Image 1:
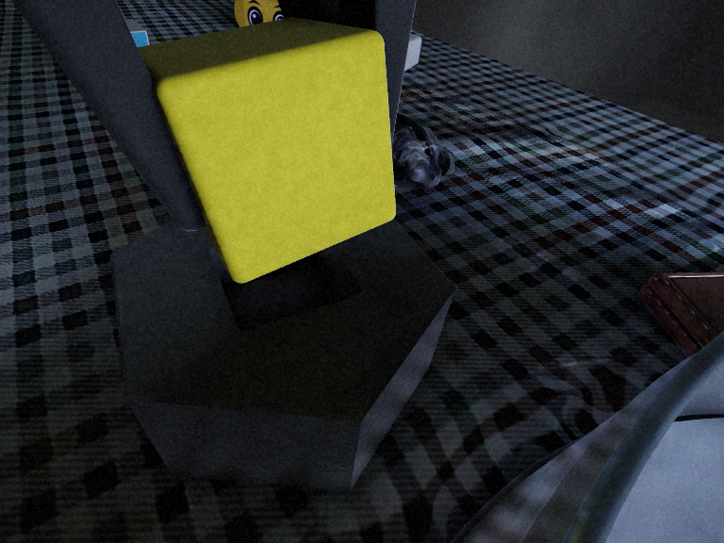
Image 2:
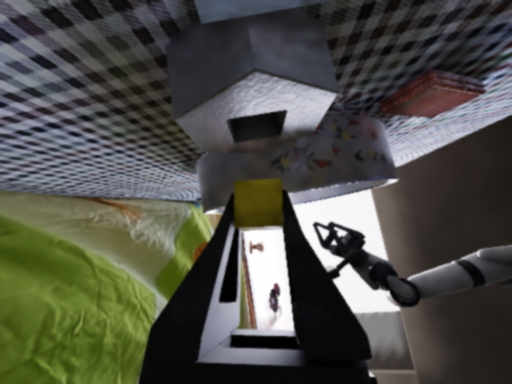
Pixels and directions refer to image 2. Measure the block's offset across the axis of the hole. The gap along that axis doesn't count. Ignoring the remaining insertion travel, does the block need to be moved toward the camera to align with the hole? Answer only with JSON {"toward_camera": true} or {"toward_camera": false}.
{"toward_camera": true}

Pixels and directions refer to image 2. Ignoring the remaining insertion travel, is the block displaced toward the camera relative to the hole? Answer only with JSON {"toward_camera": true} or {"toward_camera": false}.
{"toward_camera": false}

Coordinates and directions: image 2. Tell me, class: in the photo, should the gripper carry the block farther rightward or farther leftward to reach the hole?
It should carry it farther rightward.

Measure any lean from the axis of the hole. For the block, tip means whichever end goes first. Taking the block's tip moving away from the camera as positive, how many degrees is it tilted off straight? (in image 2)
9°

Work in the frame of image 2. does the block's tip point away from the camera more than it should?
yes

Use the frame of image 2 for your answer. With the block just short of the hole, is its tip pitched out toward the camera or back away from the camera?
Back away from the camera

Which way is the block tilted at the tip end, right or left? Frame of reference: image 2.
Right

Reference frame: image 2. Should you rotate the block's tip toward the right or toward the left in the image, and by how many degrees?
Toward the left, 7°

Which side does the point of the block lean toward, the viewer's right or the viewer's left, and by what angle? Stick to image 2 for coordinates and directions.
The viewer's right, 7°
